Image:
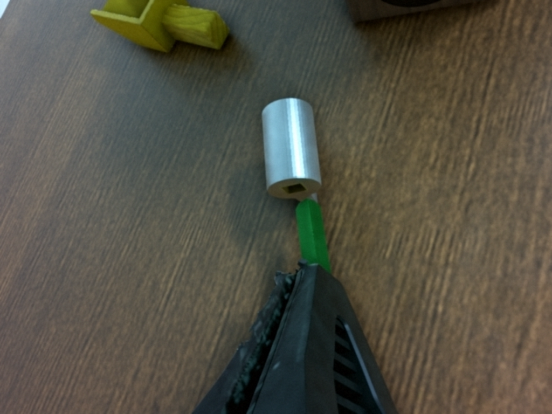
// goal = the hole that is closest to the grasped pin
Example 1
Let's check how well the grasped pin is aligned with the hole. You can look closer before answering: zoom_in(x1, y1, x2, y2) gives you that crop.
zoom_in(250, 150, 400, 300)
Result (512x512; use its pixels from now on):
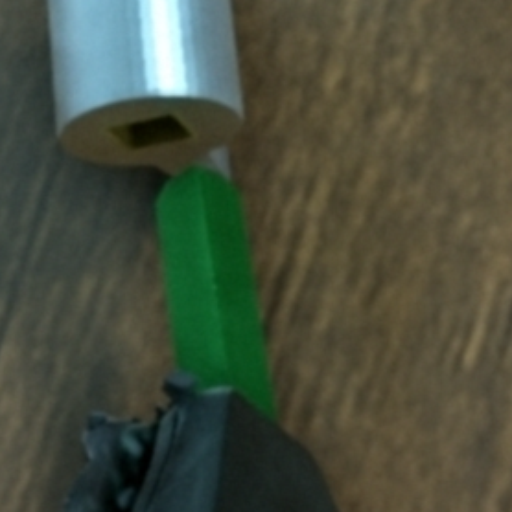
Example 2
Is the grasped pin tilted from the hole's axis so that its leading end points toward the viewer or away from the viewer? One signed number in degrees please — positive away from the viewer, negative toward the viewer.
10.3
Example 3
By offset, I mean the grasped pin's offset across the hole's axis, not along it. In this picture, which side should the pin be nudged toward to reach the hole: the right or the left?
It should be nudged toward the left.
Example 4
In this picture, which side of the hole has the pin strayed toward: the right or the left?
It has strayed toward the right.
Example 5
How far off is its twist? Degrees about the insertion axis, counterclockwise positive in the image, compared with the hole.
+27.6
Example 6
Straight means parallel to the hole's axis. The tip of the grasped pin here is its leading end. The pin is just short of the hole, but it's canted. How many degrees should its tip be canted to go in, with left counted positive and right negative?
-1.8°
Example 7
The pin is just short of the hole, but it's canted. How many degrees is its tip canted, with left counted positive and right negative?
+1.8°
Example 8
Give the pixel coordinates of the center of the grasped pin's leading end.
(194, 176)
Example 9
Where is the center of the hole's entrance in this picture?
(150, 132)
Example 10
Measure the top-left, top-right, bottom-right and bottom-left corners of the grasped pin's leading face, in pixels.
(157, 180), (193, 156), (232, 171), (195, 194)
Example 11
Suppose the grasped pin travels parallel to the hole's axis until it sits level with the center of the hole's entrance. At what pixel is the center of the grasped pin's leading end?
(189, 128)
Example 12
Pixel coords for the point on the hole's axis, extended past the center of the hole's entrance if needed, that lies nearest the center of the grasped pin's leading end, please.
(155, 180)
